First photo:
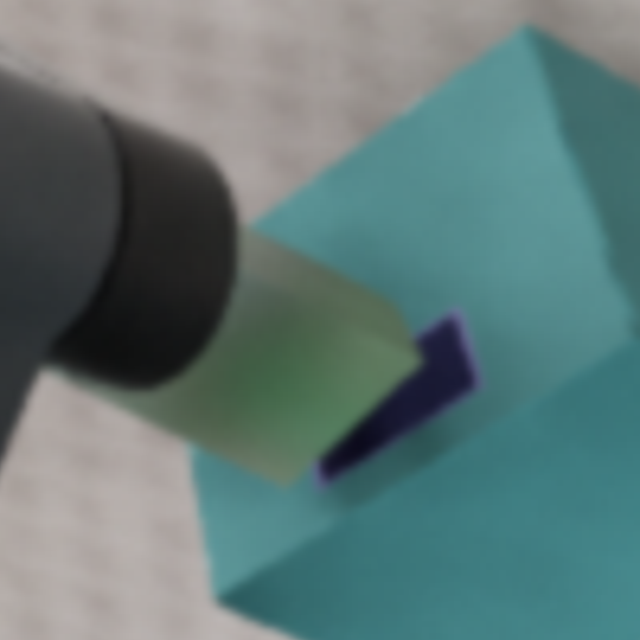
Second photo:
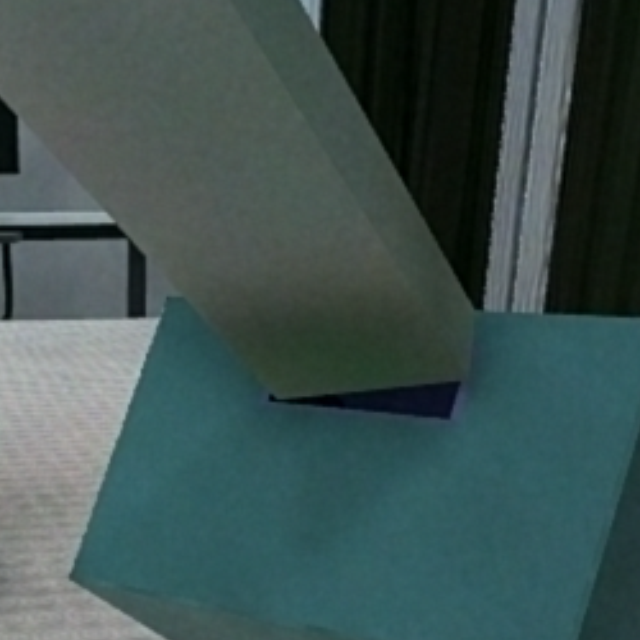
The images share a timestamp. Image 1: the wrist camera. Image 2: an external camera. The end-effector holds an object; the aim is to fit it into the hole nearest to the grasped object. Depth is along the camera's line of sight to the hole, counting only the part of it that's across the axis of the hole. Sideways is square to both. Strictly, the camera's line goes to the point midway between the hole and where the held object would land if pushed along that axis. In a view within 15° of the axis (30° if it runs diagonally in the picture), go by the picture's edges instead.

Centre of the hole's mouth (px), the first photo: [388, 399]
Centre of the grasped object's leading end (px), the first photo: [341, 396]
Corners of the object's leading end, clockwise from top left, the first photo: [264, 429], [395, 302], [423, 361], [287, 490]
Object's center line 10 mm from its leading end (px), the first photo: [271, 361]
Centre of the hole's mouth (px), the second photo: [365, 375]
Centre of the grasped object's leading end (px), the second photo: [373, 357]
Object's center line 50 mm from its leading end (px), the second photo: [155, 60]
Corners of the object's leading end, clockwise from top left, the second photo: [286, 337], [476, 312], [469, 380], [277, 399]
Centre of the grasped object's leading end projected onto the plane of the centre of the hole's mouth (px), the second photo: [386, 376]
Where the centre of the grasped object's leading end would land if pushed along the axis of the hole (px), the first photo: [372, 411]
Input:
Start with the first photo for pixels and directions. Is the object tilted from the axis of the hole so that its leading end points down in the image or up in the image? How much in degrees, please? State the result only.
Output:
Down, 1°
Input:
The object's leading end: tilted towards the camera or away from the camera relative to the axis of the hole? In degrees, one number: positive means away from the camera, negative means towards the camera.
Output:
0
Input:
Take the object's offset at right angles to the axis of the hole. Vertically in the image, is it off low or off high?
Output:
Low
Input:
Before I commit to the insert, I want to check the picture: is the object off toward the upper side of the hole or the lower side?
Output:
It's off toward the lower side in the picture.
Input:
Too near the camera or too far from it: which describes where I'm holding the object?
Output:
Too far from it.
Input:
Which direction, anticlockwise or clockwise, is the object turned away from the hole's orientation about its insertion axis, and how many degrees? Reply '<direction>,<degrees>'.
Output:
anticlockwise,11
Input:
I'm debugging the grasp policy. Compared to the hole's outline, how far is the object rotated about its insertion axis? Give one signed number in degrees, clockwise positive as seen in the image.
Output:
-11°
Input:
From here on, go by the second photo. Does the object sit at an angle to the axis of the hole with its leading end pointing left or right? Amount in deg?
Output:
Right, 1°
